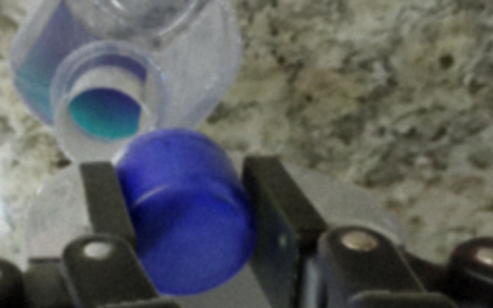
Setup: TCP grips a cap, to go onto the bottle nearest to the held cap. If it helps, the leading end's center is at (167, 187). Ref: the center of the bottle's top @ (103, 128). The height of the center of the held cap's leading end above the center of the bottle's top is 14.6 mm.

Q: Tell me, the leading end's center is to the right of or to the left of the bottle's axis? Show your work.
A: Leading end at (167, 187), bottle at (103, 128)
Gap along the axis ≈ 14.6 mm
Pushed straight on, it lands at (169, 159)
Its miss has a component of 70.2 px to the right
Scale that way ≈ 4.09 px/mm
Offset = 70.2 / 4.09 = 17.2 mm
Answer: right
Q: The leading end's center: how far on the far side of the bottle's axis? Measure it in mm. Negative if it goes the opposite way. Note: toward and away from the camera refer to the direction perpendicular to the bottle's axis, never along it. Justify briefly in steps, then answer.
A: Leading end at (167, 187), bottle at (103, 128)
Gap along the axis ≈ 14.6 mm
Pushed straight on, it lands at (169, 159)
Its miss has a component of 20.8 px further from the camera
Scale that way ≈ 3.67 px/mm
Offset = 20.8 / 3.67 = 5.7 mm
Answer: 5.7
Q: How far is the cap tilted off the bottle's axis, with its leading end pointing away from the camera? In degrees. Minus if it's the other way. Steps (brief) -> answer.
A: Leading end at (167, 187)
20 mm back along its center line: (184, 235)
If it were straight, that would be at (164, 233)
The difference has a component of 0.0 px further from the camera
At about 4.13 px/mm, that's 0.0 / 4.13 = 0.0 mm
Its back end leans asin(0.0 / 20) = 0° that way
Answer: 0
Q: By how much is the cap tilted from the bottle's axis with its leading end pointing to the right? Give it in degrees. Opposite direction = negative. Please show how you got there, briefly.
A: Leading end at (167, 187)
20 mm back along its center line: (184, 235)
If it were straight, that would be at (164, 233)
The difference has a component of 20.0 px to the right
At about 4.91 px/mm, that's 20.0 / 4.91 = 4.1 mm
Its back end leans asin(4.1 / 20) = 12° that way, so its leading end points to the left
Answer: -12
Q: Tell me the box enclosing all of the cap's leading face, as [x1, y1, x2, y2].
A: [101, 127, 234, 243]
